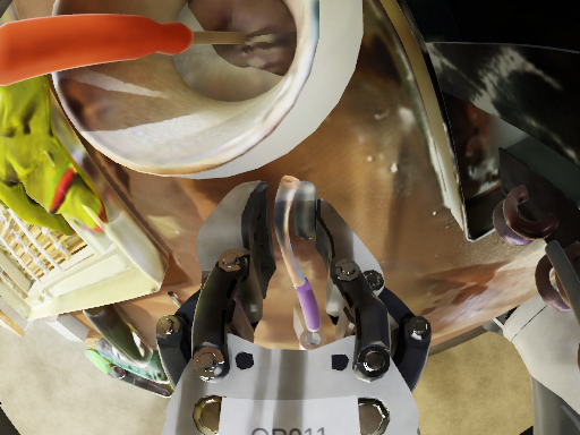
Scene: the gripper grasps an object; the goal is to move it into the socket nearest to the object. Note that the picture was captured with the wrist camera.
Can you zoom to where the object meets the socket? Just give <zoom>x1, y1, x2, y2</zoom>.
<zoom>250, 270, 370, 390</zoom>
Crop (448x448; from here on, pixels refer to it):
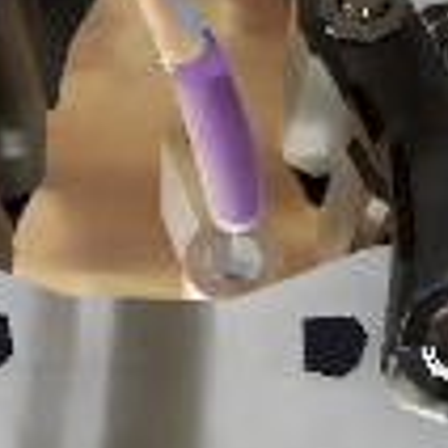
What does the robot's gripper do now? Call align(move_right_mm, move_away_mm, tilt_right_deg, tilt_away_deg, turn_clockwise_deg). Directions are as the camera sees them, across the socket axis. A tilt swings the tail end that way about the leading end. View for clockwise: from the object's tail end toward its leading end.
align(0.9, -2.5, 8, 3, 0)
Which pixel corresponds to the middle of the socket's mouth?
(233, 259)
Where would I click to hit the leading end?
(235, 209)
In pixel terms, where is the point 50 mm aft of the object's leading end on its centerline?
(212, 88)
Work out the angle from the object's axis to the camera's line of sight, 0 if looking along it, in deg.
28°
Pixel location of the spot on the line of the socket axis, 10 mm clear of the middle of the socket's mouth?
(235, 241)
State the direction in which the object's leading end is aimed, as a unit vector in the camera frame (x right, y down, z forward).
[0.16, 0.77, 0.61]
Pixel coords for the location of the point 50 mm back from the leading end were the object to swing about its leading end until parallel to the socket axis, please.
(250, 81)
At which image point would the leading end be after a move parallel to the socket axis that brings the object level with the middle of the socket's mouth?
(230, 250)
